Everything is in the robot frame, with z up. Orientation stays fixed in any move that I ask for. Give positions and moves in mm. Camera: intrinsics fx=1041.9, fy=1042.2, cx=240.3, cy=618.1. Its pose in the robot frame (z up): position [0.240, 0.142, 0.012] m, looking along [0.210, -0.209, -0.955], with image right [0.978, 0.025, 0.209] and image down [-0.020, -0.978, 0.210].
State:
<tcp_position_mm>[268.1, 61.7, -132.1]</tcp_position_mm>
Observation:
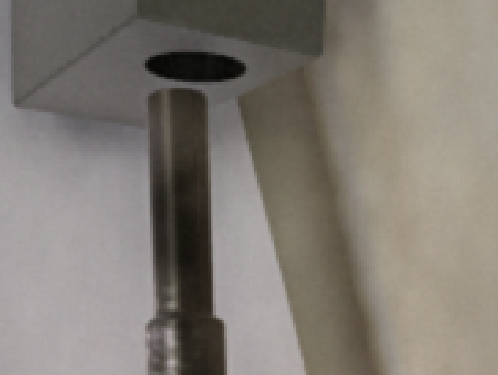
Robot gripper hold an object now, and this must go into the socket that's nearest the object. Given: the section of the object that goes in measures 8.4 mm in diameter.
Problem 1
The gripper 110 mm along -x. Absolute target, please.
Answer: [158.1, 61.7, -132.1]
